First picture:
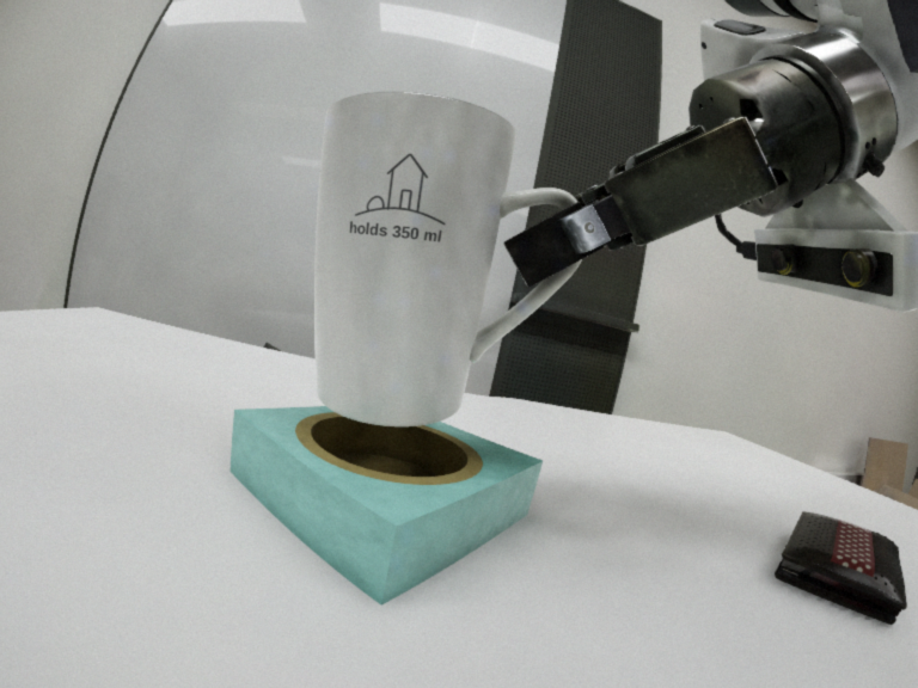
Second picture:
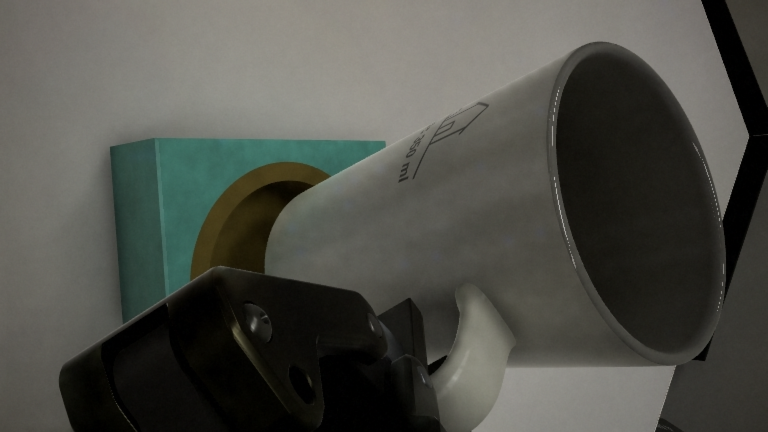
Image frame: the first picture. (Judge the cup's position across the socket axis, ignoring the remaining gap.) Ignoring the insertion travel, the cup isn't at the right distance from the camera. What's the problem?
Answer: It's too far from the camera.
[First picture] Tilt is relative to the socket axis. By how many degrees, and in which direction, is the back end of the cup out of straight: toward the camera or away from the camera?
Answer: 10.0°, toward the camera
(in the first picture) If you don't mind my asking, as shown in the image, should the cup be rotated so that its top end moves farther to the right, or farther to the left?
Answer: Its top end should move 5.9° farther to the right.
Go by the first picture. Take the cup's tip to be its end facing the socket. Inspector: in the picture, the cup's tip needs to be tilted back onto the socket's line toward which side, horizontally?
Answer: Left
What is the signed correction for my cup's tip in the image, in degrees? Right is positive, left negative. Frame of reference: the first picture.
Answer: -5.9°
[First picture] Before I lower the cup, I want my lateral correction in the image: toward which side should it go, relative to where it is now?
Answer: The right.
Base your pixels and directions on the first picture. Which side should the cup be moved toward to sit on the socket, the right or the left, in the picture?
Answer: right
